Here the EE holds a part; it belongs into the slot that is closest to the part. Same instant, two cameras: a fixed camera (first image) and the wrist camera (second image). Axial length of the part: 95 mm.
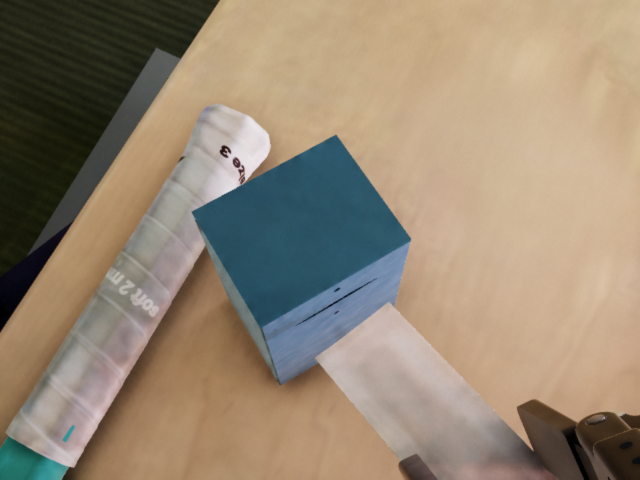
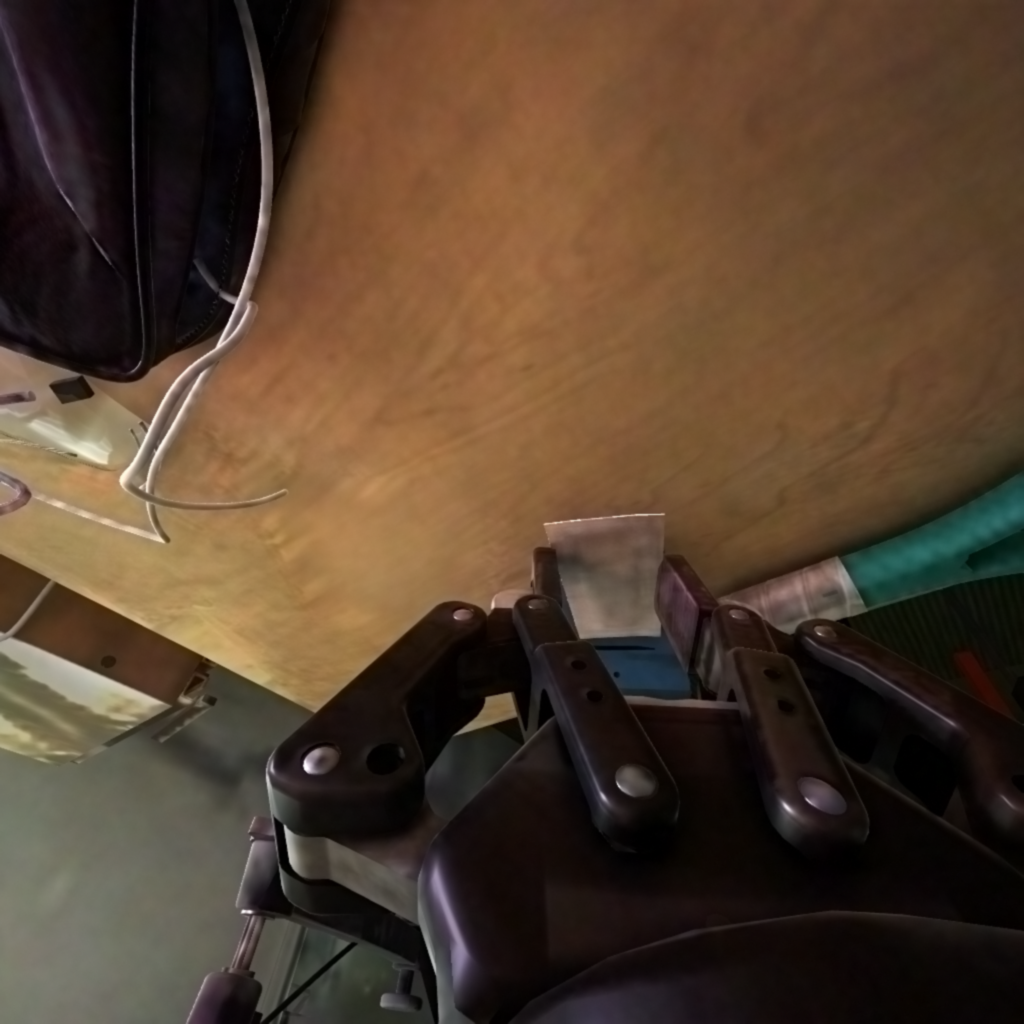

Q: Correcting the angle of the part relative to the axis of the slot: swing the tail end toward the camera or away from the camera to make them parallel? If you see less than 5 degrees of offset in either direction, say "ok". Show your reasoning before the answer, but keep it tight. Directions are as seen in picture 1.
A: If it were straight, the part would be seen about 77° from end-on
It's seen about 66° from end-on
Its tail end leans 77 - 66 = 11° toward the camera, so its leading end points away from the camera
Answer: away

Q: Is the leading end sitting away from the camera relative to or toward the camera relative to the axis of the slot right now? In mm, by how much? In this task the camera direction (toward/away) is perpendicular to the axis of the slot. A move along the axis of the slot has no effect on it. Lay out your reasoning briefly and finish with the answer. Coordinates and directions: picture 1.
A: Picture 1: leading end at [352, 329], slot at [336, 301]
Picture 2: leading end at [619, 636], slot at [614, 648]
Let g be the gap along the axis, d the offset away from picture 1's camera, and s the offset to the right in picture 1
s ≈ -0.8 mm
In picture 1 it looks 12.0 mm out along the axis: 0.96 g + 0.26 d = 12.0
In picture 2 it looks 5.1 mm out along the axis: 0.55 g + 0.8 d - 0.24 s = 5.1
Solving: g = 13.3 mm, d = -3.0 mm
Answer: toward, 3.0 mm

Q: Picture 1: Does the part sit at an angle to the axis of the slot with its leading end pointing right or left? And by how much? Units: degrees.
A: left, 8 degrees

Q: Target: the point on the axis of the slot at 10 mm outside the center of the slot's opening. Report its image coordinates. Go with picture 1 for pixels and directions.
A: [350, 323]

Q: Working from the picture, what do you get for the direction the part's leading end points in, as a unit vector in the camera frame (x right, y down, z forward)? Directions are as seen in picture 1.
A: [-0.59, -0.62, 0.52]

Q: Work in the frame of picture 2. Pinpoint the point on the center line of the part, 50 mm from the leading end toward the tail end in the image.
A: [612, 587]

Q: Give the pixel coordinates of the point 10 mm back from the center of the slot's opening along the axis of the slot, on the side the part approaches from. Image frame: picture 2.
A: [615, 635]

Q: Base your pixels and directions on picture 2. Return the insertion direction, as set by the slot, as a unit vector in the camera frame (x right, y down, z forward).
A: [0.10, 0.75, 0.66]

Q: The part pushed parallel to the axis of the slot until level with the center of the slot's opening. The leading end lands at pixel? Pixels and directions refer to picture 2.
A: [618, 653]

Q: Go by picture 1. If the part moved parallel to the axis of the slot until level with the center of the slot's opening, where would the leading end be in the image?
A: [333, 301]

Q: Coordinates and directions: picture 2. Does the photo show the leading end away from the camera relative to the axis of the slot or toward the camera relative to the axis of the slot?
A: toward

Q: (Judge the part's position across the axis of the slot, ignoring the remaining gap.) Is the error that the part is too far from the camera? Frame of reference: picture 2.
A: No

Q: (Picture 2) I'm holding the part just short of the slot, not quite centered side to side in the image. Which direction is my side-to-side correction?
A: Leftward.
